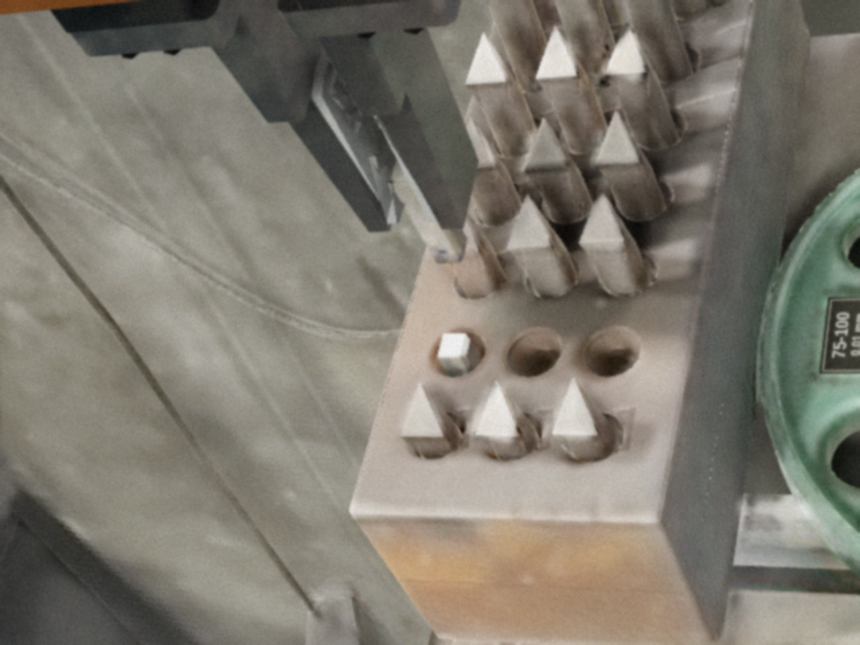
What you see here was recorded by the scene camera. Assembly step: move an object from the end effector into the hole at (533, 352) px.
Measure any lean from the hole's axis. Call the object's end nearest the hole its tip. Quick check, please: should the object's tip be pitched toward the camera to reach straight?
Yes

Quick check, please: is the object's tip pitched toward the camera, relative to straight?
No

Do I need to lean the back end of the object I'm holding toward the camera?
No.

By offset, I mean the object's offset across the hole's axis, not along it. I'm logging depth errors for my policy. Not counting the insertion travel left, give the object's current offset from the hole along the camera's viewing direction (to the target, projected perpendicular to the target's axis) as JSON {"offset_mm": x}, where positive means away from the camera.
{"offset_mm": 8.8}

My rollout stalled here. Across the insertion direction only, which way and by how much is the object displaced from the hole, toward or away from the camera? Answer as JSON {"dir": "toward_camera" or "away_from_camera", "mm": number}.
{"dir": "away_from_camera", "mm": 8.8}

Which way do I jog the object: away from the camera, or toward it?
toward

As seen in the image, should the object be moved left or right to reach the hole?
Right

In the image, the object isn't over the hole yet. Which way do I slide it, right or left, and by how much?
Right, 5.5 mm

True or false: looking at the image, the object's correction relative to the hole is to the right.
True
